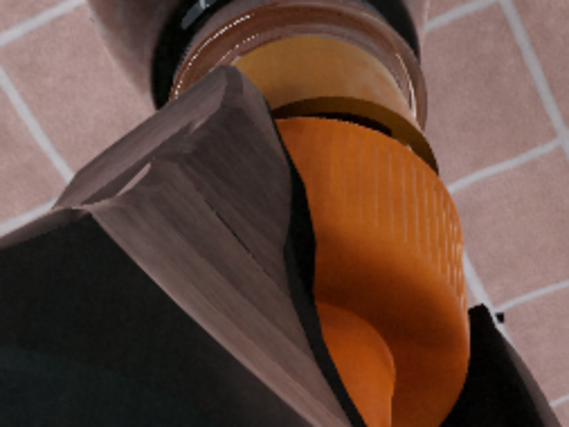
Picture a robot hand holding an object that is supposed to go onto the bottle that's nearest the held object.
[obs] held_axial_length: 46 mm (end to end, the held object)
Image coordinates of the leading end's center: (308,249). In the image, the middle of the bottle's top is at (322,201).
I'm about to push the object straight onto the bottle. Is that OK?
No. Tilt the object's rear end 10° right and 3° away from the camera, pivoting on its leading end. Shift the object 2.5 mm right and 1.8 mm towards the camera. Then slide it straight on.
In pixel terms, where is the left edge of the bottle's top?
(203,230)
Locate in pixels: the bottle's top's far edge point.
(344,292)
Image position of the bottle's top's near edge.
(297,99)
